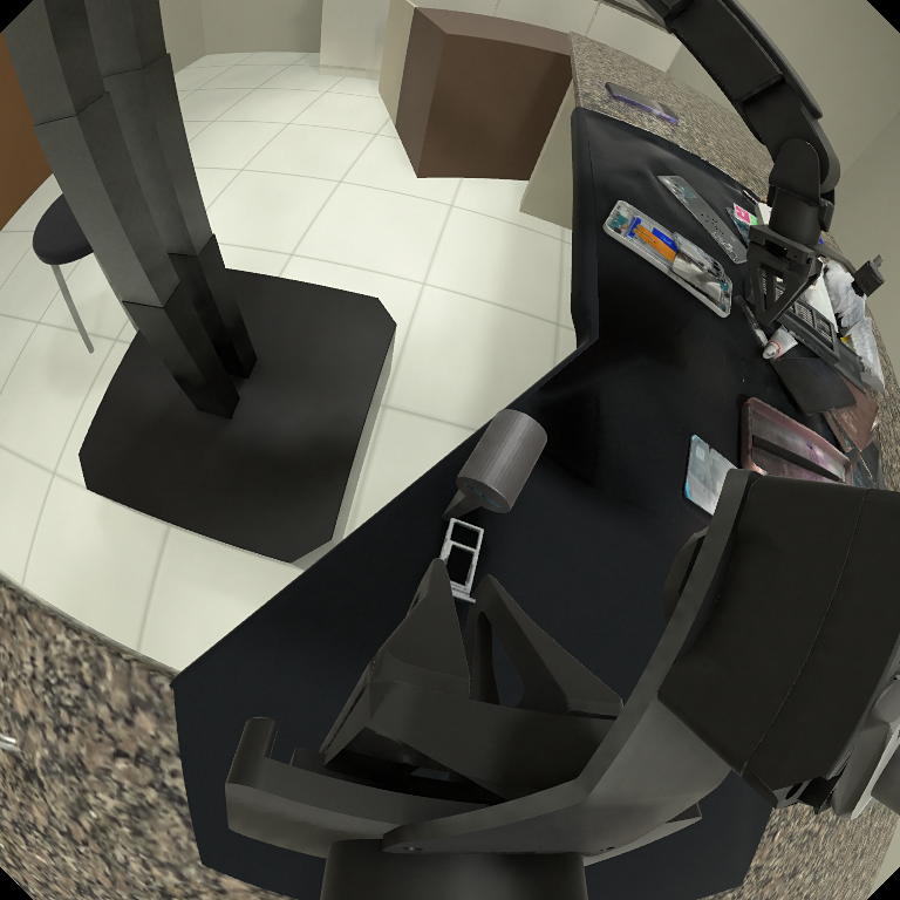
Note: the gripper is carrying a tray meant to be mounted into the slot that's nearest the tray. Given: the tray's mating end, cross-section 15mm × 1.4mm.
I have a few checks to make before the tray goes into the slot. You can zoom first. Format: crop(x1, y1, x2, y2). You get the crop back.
crop(390, 440, 550, 600)
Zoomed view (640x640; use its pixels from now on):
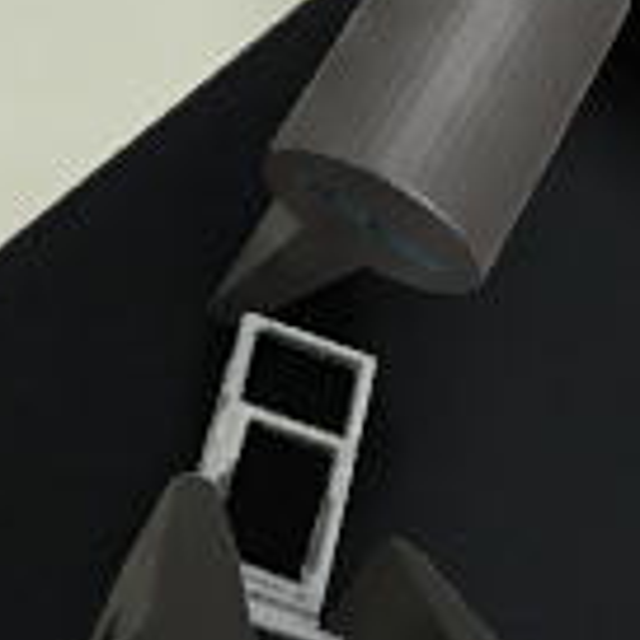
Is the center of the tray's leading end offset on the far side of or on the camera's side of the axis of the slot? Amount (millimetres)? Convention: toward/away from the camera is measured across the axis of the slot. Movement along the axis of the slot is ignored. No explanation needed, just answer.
camera's side, 0.3 mm
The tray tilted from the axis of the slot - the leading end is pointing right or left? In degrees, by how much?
left, 15°
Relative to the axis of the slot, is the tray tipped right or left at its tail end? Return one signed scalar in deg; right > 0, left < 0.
15
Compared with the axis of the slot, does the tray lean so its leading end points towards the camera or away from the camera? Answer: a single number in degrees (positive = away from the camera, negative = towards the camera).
14
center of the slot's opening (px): (370, 223)
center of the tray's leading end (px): (310, 335)
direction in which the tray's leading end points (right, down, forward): [0.22, -0.76, 0.61]
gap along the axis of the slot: 14.0 mm
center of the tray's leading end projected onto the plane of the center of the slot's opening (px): (376, 226)
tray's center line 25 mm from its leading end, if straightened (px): (184, 542)
